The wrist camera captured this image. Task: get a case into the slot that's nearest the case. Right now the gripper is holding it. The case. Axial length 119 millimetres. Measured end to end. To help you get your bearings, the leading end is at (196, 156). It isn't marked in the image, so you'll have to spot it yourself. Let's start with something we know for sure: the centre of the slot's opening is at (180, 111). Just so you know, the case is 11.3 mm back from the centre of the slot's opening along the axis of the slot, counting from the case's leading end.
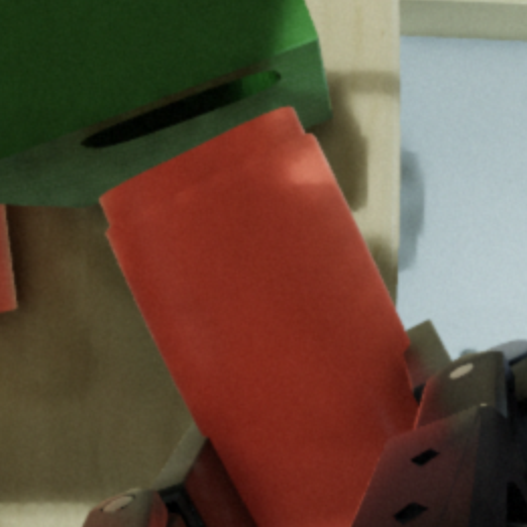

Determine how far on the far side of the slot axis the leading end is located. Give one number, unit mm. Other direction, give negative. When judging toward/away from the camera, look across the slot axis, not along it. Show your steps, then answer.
Leading end at (196, 156), slot at (180, 111)
Gap along the axis ≈ 11.3 mm
Pushed straight in, it lands at (178, 100)
Its miss has a component of 12.1 px toward the camera
Scale that way ≈ 1.13 px/mm
Offset = 12.1 / 1.13 = 10.7 mm
Answer: -10.7

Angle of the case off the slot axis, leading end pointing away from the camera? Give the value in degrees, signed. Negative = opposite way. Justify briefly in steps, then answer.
Leading end at (196, 156)
50 mm back along its center line: (311, 398)
If it were straight, that would be at (284, 407)
The difference has a component of 1.7 px toward the camera
At about 1.27 px/mm, that's 1.7 / 1.27 = 1.3 mm
Its tail end leans asin(1.3 / 50) = 1° that way, so its leading end points away from the camera
Answer: +1

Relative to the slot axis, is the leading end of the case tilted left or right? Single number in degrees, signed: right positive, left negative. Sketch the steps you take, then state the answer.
Leading end at (196, 156)
50 mm back along its center line: (311, 398)
If it were straight, that would be at (284, 407)
The difference has a component of 27.8 px right
At about 5.46 px/mm, that's 27.8 / 5.46 = 5.1 mm
Its tail end leans asin(5.1 / 50) = 6° that way, so its leading end points left
Answer: -6

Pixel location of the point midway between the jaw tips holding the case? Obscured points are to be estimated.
(332, 417)

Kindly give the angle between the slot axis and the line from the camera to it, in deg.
78
